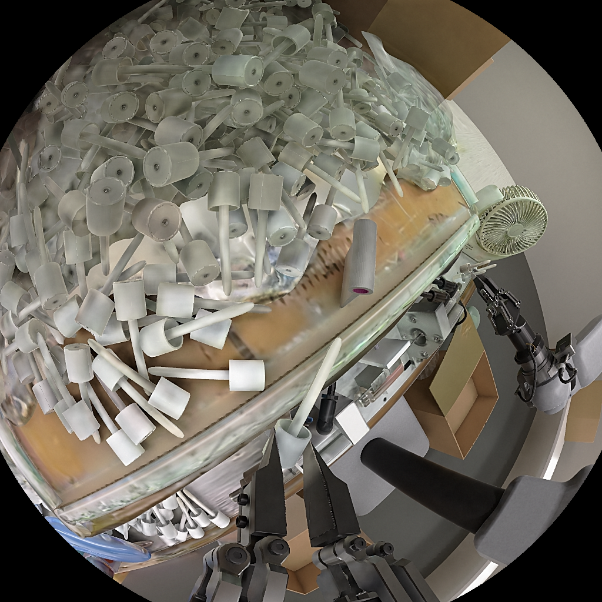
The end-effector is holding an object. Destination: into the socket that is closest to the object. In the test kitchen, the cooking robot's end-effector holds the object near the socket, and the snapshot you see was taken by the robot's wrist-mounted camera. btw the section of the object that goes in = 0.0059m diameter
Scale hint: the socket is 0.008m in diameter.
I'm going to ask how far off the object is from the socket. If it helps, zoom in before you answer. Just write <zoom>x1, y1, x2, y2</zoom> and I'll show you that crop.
<zoom>230, 220, 430, 420</zoom>
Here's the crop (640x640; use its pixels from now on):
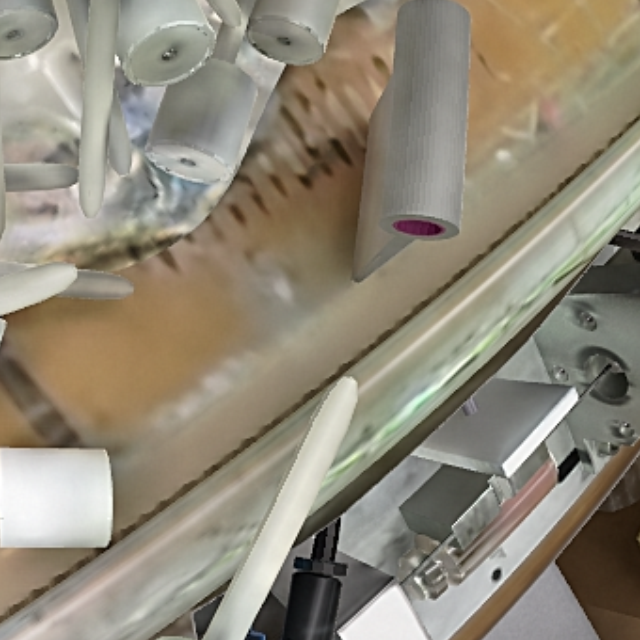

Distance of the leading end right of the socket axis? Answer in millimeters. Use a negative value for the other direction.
-8.1

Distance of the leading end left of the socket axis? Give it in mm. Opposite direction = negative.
8.1

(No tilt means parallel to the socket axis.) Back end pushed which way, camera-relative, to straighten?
Toward the camera.

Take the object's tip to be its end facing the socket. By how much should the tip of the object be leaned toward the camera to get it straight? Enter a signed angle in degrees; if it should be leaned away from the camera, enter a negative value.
-5°

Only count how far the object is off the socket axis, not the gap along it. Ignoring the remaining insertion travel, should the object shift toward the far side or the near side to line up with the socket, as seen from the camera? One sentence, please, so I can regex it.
It should shift toward the far side.

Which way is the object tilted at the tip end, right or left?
Right

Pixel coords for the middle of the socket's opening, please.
[418, 228]

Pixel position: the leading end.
[351, 376]

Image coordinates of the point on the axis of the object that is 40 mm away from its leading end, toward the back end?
[241, 603]

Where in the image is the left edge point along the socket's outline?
[396, 225]

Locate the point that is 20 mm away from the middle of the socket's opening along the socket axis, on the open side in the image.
[406, 341]

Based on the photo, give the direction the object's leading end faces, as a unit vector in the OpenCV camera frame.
[0.42, -0.91, 0.08]

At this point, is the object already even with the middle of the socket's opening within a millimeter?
No

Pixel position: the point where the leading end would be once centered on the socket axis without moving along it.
[400, 388]
